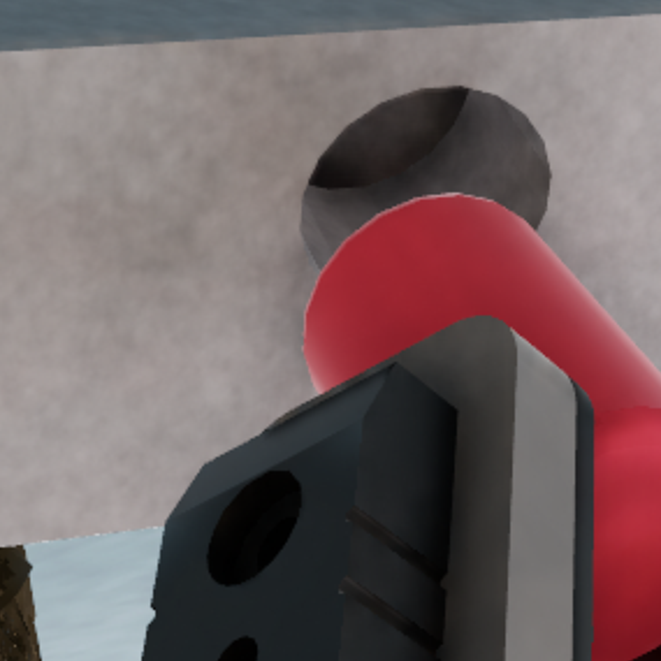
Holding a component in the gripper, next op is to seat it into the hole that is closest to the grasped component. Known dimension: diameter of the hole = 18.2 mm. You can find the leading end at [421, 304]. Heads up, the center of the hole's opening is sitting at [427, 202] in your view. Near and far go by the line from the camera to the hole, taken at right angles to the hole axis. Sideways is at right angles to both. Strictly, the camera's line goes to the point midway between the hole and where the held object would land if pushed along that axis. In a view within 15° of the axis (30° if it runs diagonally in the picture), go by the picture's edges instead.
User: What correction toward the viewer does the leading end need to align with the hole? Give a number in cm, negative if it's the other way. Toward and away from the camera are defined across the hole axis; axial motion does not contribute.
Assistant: 0.04

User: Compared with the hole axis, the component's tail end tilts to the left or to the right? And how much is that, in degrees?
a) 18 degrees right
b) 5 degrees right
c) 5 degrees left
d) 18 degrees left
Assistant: b

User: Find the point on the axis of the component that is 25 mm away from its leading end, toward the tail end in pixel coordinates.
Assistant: [583, 516]

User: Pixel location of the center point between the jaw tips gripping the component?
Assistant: [533, 607]

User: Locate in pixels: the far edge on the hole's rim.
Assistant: [478, 292]

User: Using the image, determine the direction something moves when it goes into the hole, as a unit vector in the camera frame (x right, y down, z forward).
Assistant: [-0.34, -0.42, 0.84]

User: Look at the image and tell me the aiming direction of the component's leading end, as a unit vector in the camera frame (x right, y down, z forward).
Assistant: [-0.41, -0.36, 0.84]

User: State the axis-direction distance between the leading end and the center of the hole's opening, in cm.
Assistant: 0.90 cm

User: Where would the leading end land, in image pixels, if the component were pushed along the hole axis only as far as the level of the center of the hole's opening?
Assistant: [382, 234]

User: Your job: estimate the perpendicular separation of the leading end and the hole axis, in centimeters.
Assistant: 0.38 cm
